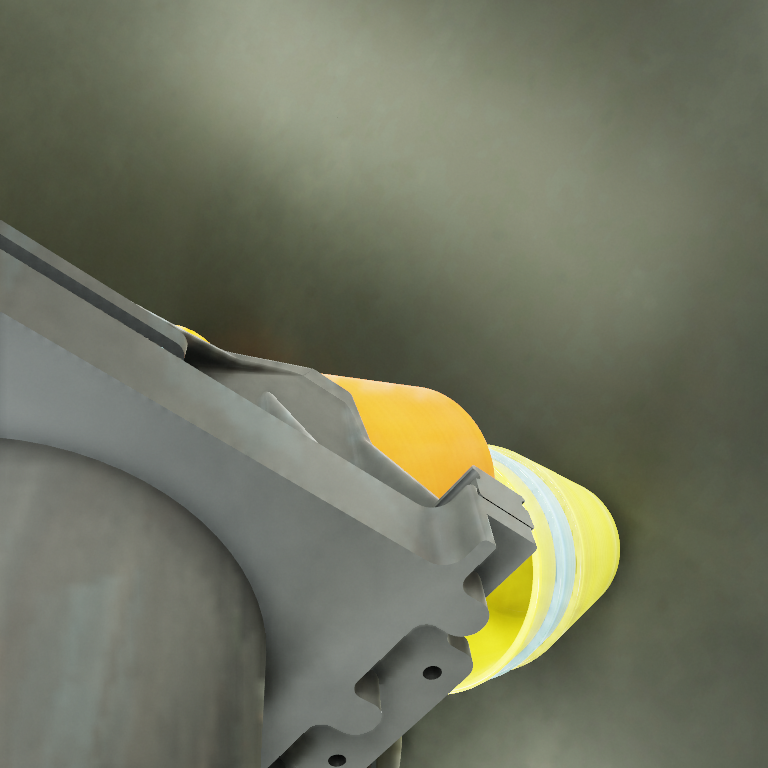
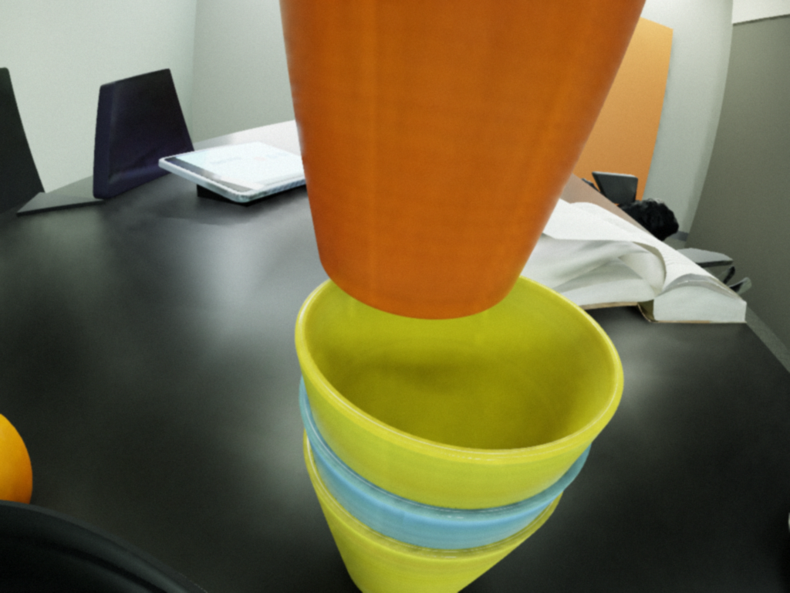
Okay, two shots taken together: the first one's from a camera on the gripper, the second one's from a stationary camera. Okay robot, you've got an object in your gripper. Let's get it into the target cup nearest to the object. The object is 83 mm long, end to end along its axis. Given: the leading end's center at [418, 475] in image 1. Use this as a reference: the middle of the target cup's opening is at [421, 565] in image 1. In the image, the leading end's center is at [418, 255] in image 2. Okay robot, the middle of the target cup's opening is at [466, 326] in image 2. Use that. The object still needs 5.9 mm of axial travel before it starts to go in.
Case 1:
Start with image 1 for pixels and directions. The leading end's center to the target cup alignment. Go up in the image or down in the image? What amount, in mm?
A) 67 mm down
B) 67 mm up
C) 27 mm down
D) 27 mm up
C
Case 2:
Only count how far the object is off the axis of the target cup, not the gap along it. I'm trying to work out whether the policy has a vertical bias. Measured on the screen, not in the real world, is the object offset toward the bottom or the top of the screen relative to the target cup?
Top
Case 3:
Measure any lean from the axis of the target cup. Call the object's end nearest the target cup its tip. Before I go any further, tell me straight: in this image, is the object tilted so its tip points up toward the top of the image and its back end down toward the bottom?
Yes
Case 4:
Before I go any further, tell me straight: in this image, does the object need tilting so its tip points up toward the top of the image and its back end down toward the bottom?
No
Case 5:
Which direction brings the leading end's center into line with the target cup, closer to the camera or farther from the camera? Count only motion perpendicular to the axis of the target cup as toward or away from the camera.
Farther
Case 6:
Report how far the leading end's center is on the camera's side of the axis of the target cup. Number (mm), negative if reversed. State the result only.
4
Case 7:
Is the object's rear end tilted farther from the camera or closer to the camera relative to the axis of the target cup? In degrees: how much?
Farther, 5°
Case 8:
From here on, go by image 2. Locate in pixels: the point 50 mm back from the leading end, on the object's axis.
[445, 72]
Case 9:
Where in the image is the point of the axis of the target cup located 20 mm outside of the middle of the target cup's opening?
[483, 246]
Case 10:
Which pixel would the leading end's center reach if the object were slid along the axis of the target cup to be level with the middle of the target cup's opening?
[416, 274]
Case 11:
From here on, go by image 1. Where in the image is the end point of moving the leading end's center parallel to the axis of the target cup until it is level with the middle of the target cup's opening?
[427, 475]
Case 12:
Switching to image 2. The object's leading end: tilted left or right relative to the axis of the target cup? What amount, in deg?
Left, 2°
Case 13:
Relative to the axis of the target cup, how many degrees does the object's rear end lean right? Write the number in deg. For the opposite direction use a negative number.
2
